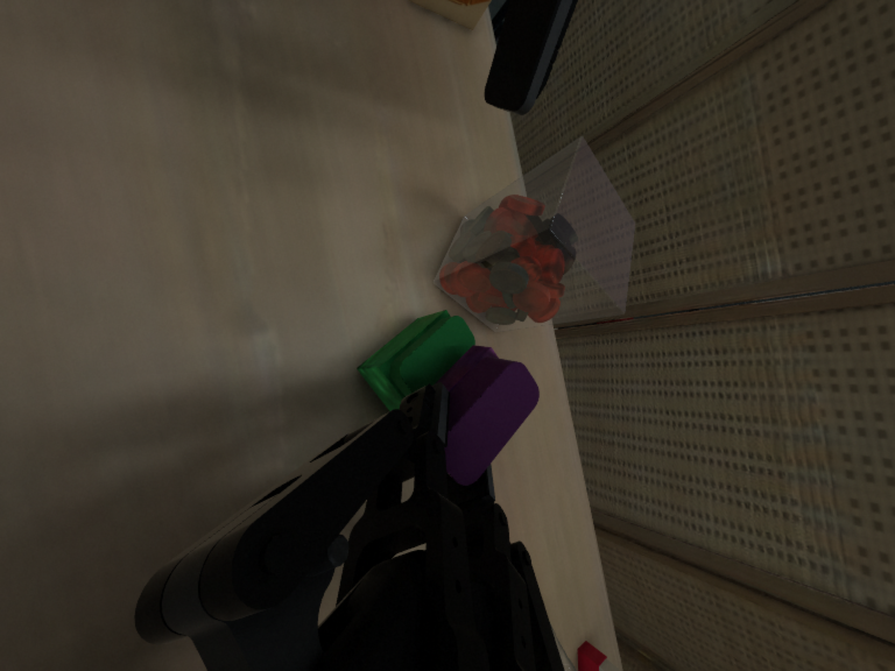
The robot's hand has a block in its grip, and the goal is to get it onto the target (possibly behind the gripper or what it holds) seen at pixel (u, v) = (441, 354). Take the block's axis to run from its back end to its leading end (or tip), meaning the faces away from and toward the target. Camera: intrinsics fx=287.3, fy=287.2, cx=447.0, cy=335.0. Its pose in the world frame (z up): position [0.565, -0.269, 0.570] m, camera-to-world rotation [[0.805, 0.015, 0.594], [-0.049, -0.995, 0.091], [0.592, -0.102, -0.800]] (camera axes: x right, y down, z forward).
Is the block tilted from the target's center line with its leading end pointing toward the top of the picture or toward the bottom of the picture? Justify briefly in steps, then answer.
Leading end at (451, 400)
30 mm back along its center line: (482, 415)
If it were straight, that would be at (488, 405)
The difference has a component of 9.8 px toward the bottom of the picture
At about 2.12 px/mm, that's 9.8 / 2.12 = 4.6 mm
Its back end leans asin(4.6 / 30) = 9° that way, so its leading end points toward the top of the picture
Answer: up
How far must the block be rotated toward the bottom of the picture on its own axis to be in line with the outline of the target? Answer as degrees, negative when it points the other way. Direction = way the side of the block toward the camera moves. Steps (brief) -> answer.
Across its leading end, its midline runs from (411, 443) to (486, 363)
Matched to the target, that would run from (409, 440) to (488, 365)
So it's rolled about 4° toward the bottom of the picture
Answer: -4
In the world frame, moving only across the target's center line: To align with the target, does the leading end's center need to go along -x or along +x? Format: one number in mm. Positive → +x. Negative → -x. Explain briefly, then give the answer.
Move toward the bottom of the picture ≈ -26.3 mm, along [-0.09, -1.00, 0.00]
Move to the far side ≈ -2.1 mm, along [1.00, -0.09, 0.00]
x: -26.3 × -0.09 + -2.1 × 1.0 = 0.3 mm
Answer: 0.3
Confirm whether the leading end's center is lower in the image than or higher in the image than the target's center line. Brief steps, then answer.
Leading end at (451, 400), target at (441, 354)
Gap along the axis ≈ 8.1 mm
Pushed straight on, it lands at (443, 399)
Its miss has a component of 44.4 px toward the bottom of the picture
Scale that way ≈ 1.69 px/mm
Offset = 44.4 / 1.69 = 26.3 mm
Answer: lower
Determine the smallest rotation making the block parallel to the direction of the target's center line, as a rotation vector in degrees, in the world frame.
[-8, 8, 0]
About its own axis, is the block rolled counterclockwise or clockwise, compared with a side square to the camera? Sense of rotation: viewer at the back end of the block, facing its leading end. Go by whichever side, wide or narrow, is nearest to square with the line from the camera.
clockwise
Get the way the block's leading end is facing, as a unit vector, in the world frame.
[0.14, 0.14, -0.98]
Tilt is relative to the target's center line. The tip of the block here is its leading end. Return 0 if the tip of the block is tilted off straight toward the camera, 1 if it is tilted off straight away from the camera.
1
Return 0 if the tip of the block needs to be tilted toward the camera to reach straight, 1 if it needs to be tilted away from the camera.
0
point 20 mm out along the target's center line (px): (462, 353)
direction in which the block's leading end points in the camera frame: [-0.48, -0.04, 0.88]
